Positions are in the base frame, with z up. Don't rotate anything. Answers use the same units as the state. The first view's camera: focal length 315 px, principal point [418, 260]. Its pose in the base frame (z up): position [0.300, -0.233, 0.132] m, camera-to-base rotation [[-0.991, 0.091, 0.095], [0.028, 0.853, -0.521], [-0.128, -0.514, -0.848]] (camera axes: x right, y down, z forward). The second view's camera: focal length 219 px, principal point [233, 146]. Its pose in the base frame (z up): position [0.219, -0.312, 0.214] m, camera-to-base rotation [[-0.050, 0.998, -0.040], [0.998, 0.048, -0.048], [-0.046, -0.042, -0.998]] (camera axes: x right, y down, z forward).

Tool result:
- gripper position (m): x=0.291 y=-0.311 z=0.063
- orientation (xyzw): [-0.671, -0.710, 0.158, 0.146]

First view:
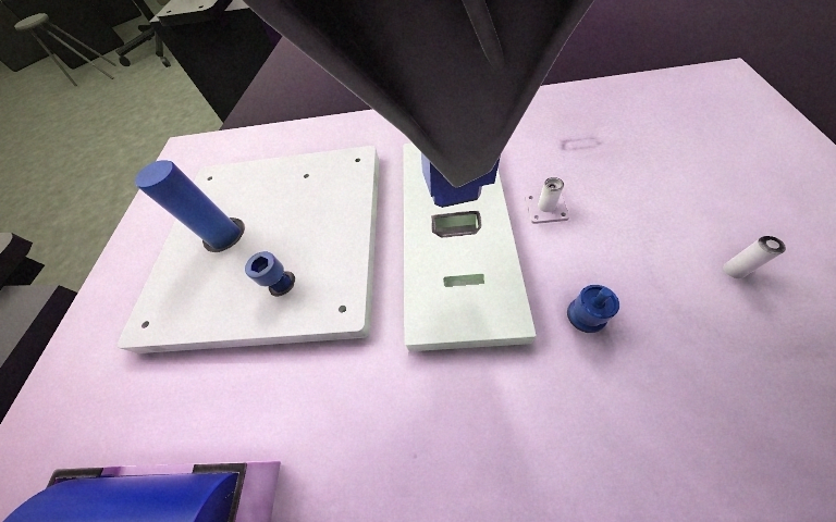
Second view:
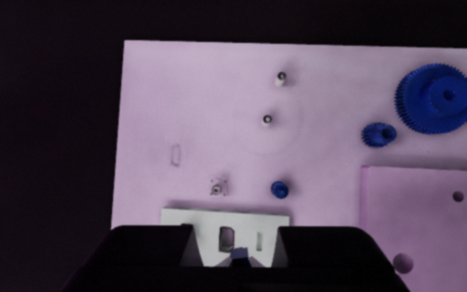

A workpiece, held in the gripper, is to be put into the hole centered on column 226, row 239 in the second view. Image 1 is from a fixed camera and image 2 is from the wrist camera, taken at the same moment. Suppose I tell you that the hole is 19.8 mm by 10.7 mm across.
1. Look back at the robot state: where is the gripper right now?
x=0.291 y=-0.311 z=0.063
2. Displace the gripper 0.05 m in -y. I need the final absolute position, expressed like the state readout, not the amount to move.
x=0.291 y=-0.361 z=0.063
